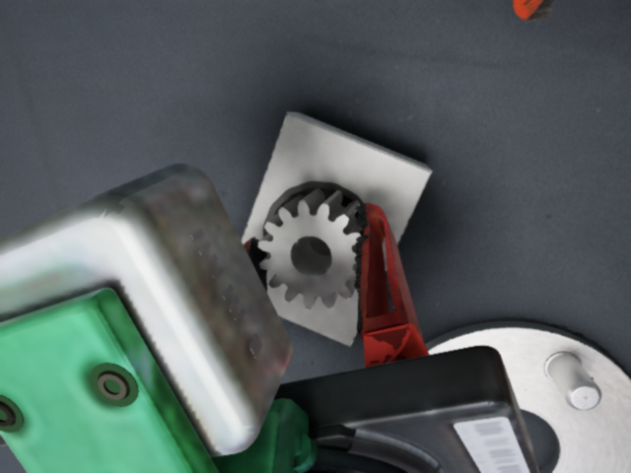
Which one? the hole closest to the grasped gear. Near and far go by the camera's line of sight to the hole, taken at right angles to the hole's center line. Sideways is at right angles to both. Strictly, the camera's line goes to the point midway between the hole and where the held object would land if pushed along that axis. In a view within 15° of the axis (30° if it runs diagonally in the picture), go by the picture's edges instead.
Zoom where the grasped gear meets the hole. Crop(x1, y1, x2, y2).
crop(240, 110, 440, 310)
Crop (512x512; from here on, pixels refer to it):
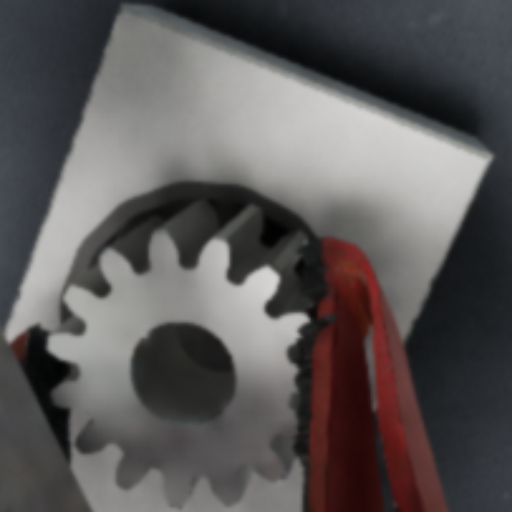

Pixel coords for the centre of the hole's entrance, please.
(203, 328)

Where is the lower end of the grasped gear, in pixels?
(221, 327)

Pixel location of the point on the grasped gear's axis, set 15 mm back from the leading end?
(199, 354)

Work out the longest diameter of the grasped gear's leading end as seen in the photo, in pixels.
257 px

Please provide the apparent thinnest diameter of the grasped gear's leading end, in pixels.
239 px

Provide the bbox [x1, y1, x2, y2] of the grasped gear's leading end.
[99, 201, 349, 447]

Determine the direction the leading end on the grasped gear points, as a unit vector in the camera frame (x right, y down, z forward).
[0.24, -0.27, 0.93]

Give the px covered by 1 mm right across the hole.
5.9

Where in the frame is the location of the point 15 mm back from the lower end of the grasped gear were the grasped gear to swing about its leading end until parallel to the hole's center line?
(209, 352)

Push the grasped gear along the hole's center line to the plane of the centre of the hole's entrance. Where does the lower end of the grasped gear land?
(224, 320)

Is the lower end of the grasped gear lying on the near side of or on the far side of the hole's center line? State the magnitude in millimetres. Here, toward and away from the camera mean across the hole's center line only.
near side, 2.8 mm

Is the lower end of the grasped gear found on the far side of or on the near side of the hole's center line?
near side

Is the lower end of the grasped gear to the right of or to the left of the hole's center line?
right

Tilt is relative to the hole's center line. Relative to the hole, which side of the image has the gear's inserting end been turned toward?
Right

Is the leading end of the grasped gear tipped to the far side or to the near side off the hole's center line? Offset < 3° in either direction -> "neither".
near side
